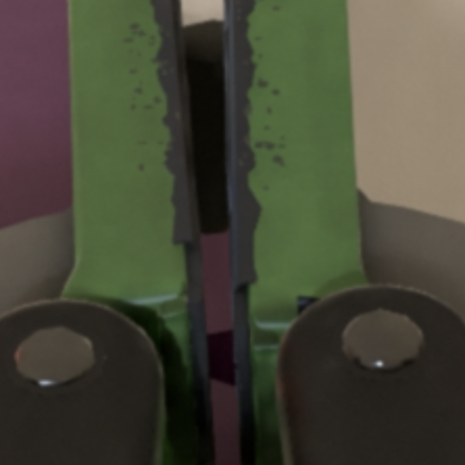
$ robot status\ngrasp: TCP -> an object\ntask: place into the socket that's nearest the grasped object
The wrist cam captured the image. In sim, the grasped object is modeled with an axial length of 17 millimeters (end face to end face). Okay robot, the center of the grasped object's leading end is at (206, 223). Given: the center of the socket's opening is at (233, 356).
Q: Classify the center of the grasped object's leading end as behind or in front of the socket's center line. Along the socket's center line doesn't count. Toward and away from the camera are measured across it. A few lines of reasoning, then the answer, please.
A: Leading end at (206, 223), socket at (233, 356)
Gap along the axis ≈ 15.7 mm
Pushed straight in, it lands at (199, 369)
Its miss has a component of 15.0 px toward the viewer
Scale that way ≈ 8.53 px/mm
Offset = 15.0 / 8.53 = 1.8 mm
Final answer: In front

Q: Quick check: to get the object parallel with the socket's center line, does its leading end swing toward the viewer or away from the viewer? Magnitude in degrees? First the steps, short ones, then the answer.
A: If it were straight, the object would be seen about 50° from end-on
It's seen about 57° from end-on
Its back end leans 57 - 50 = 7° away from the viewer, so its leading end points toward the viewer
Final answer: Away, 7°

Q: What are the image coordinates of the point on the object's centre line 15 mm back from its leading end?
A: (213, 55)

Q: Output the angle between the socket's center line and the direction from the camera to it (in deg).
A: 46°

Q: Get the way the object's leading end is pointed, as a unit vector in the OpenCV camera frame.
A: [-0.02, 0.90, 0.44]

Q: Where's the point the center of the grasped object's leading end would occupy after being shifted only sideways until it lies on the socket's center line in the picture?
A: (242, 210)
